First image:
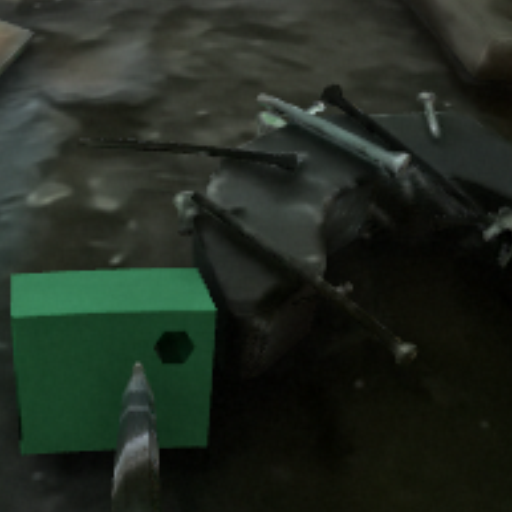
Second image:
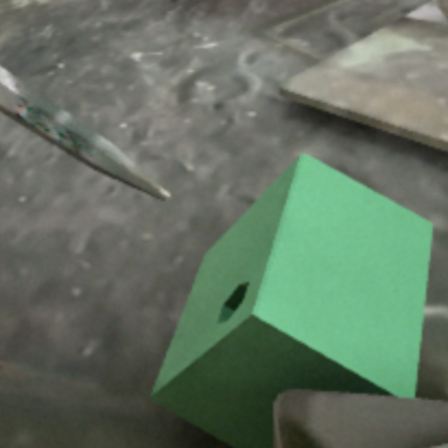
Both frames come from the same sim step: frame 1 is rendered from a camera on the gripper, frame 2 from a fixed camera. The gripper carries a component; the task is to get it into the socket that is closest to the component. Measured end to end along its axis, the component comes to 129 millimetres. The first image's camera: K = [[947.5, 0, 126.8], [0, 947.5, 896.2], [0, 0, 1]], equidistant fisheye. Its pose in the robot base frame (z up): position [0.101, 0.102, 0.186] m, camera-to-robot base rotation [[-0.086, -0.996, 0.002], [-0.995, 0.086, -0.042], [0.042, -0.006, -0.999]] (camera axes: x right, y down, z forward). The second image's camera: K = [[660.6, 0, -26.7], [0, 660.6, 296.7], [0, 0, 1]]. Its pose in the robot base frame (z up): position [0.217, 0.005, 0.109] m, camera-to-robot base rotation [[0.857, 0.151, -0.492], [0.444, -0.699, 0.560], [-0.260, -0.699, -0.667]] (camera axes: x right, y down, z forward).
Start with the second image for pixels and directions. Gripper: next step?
Tilt the component's rear end 3.6 degrees down in the image and 4.5 degrees closer to the camera, pivoting on its leading end. Shift the component 9 mm down in the image and 3 mm closer to the camera. Then slide it straight in.

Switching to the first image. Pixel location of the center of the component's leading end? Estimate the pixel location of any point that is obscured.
[138, 365]

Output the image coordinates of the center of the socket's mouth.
[174, 347]

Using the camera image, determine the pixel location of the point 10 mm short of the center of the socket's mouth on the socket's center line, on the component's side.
[181, 369]

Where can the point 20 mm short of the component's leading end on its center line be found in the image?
[138, 419]

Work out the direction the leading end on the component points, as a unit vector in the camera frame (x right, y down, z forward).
[0.01, -0.85, 0.53]

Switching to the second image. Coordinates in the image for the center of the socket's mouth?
[232, 302]

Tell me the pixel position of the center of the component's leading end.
[167, 198]

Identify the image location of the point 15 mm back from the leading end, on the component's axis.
[86, 146]

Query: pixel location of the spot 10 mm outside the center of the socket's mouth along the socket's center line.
[174, 269]

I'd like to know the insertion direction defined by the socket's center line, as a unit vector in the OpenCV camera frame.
[0.86, 0.50, -0.06]

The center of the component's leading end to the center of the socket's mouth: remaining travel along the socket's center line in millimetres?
16 mm

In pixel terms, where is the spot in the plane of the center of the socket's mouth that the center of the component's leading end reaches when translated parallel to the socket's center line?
[260, 250]

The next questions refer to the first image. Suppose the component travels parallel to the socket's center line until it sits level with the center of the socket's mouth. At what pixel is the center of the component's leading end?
[128, 329]
